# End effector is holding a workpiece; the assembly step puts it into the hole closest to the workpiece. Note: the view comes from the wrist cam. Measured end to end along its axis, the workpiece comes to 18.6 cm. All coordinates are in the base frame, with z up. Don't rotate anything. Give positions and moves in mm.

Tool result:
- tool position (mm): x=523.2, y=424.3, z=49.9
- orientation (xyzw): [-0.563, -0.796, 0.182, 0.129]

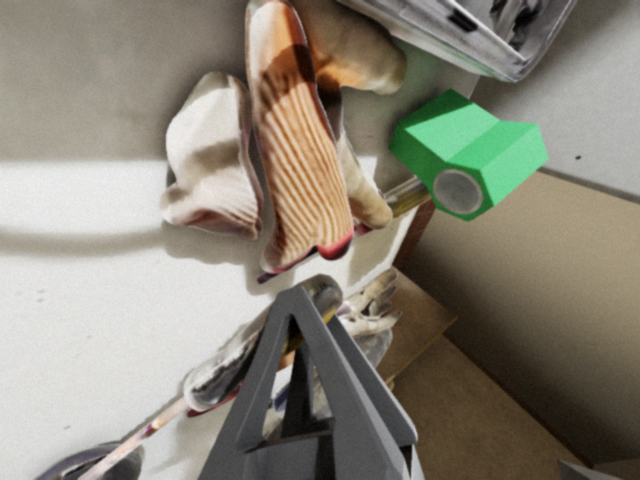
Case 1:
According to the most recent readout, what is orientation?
[-0.563, -0.796, 0.182, 0.129]
